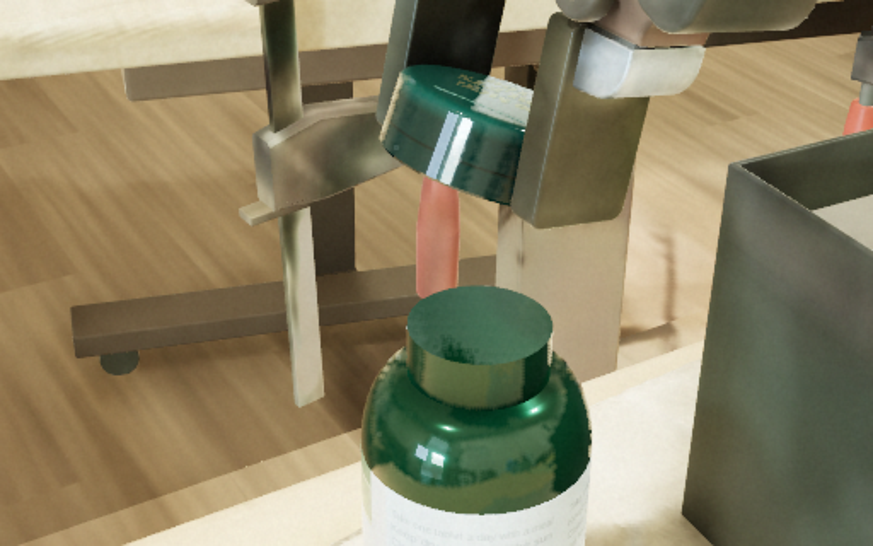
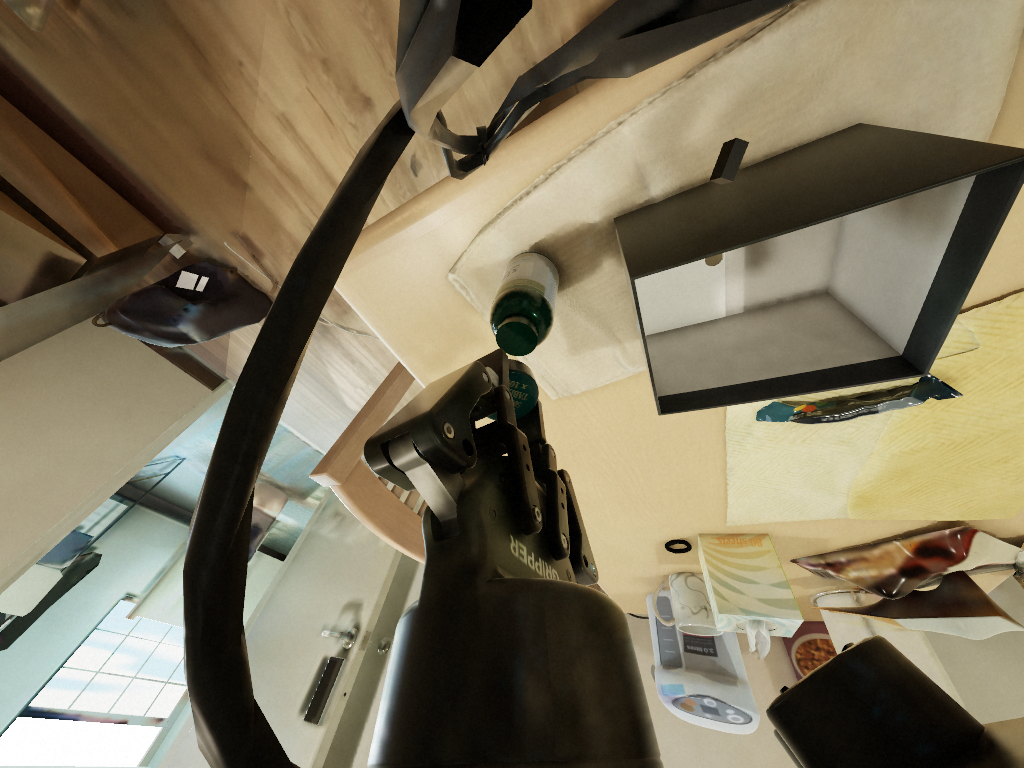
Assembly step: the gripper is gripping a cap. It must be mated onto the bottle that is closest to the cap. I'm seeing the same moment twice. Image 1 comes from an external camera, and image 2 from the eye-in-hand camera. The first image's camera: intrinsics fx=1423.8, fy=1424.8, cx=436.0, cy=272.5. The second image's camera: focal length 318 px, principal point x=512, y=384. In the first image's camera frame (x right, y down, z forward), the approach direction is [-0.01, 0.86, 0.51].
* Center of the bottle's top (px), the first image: x=479, y=323
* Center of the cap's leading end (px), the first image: x=479, y=169
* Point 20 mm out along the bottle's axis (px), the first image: x=482, y=239
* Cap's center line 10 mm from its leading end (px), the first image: x=496, y=120
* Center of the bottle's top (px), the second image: x=516, y=339
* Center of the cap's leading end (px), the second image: x=504, y=385
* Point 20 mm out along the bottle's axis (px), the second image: x=512, y=357
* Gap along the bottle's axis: 3.96 cm
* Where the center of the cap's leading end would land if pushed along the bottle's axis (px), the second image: x=513, y=348
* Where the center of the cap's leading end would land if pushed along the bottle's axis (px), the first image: x=474, y=344
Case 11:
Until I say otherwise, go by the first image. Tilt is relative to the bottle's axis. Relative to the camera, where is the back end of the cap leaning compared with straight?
Away from the camera
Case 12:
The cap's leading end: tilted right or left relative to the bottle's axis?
Left
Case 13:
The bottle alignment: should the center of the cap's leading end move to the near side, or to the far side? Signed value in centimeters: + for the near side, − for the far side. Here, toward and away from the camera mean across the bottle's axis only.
-0.81
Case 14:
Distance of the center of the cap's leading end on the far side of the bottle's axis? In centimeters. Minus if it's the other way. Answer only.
-0.81
